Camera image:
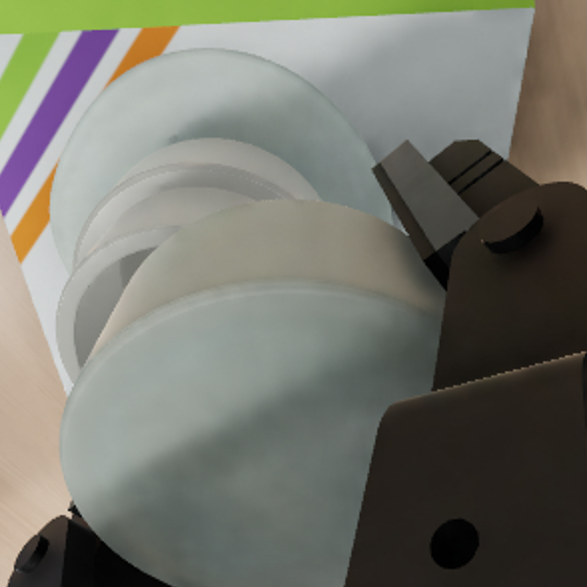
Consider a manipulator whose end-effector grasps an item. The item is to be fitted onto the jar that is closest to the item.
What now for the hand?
Shift the item 15.4 mm left and 4.0 mm away from the camera. Then guide it straight on.

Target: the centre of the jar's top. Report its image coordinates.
[193, 356]

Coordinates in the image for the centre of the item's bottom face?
[290, 372]

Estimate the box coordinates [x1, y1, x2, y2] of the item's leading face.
[112, 199, 467, 490]

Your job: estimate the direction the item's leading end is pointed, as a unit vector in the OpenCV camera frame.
[0.00, -0.58, 0.81]

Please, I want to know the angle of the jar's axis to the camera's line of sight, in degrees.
35°

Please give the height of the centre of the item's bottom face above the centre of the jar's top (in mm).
5.6 mm

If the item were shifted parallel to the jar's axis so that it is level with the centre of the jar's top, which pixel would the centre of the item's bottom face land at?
[290, 351]
